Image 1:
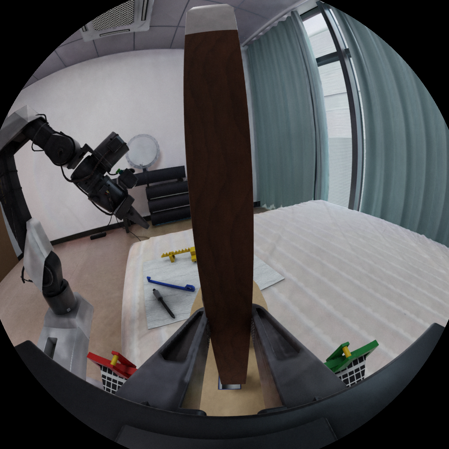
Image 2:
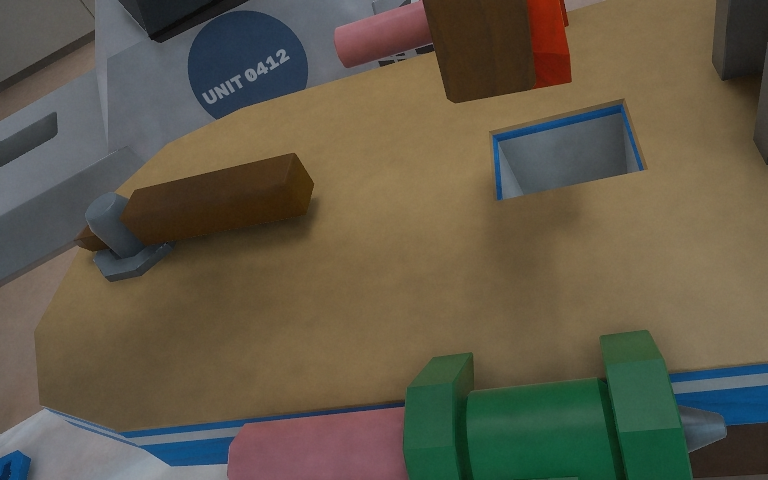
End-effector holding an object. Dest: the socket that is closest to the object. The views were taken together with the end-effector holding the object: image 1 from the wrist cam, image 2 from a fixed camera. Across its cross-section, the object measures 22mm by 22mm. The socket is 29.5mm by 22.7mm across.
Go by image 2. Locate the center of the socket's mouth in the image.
(560, 148)

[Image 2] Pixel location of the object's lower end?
(507, 63)

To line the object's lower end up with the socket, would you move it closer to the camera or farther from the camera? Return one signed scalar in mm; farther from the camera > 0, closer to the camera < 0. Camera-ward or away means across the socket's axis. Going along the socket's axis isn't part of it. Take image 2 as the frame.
5.0

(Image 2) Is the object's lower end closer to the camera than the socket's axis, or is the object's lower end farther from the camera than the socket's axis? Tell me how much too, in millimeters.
5.0 mm closer

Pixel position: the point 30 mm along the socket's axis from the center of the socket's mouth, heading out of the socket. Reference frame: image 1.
(227, 369)

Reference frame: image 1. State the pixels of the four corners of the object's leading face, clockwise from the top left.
(222, 366), (244, 365), (245, 384), (221, 384)

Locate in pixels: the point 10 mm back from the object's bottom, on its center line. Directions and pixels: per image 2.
(500, 16)

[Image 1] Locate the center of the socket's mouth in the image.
(229, 377)

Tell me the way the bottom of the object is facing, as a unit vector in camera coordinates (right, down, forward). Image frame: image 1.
[0.06, 0.96, 0.29]

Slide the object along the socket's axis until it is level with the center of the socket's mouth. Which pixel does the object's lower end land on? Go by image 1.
(234, 382)

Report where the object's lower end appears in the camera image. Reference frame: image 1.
(233, 375)

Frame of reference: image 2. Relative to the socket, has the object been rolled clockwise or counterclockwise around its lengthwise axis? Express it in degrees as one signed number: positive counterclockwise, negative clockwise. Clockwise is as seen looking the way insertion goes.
-1

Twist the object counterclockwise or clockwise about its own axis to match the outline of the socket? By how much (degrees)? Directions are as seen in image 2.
1 degree counterclockwise

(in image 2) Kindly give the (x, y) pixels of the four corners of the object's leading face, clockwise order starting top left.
(452, 44), (560, 22), (572, 85), (450, 107)

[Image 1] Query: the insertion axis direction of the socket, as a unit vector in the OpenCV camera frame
[0.07, 0.93, 0.36]

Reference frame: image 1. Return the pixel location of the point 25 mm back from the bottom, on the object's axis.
(233, 365)

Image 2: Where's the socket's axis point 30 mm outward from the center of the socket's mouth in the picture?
(537, 32)

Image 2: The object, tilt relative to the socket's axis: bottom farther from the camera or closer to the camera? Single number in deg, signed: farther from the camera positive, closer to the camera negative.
1

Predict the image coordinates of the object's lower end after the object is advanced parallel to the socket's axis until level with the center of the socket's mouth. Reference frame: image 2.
(534, 170)
